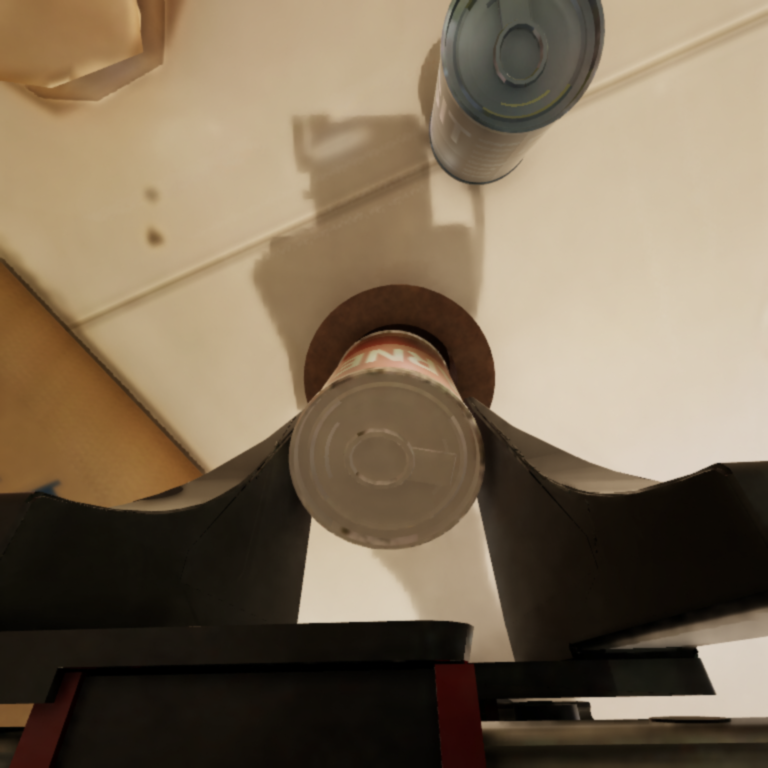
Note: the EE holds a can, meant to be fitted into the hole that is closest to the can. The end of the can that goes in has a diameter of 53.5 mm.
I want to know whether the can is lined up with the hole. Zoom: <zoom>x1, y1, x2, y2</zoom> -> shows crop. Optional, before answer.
<zoom>260, 290, 490, 520</zoom>
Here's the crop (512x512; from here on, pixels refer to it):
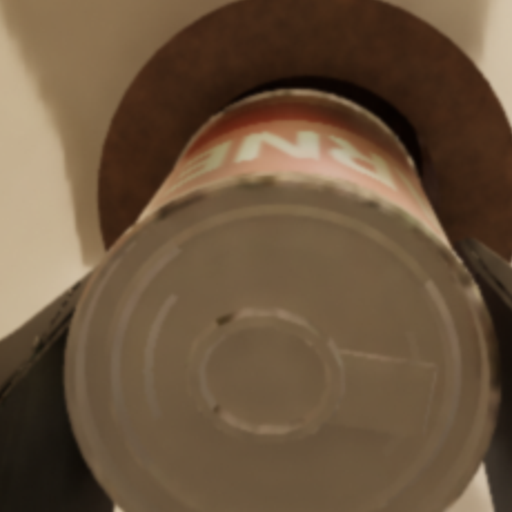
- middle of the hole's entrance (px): (307, 207)
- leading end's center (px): (294, 218)
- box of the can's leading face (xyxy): [166, 89, 424, 339]
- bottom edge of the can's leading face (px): (294, 339)
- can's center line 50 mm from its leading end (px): (288, 302)
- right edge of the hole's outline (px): (440, 209)
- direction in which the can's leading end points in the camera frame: [0.04, -0.25, 0.97]
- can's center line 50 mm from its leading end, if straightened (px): (284, 300)
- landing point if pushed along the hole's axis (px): (296, 206)
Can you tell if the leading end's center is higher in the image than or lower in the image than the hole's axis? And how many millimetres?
higher, 0.1 mm
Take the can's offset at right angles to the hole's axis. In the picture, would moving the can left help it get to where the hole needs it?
No
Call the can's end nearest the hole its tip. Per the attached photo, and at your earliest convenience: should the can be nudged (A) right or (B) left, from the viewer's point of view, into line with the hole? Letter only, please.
A
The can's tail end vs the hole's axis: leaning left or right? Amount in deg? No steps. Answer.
right, 1°
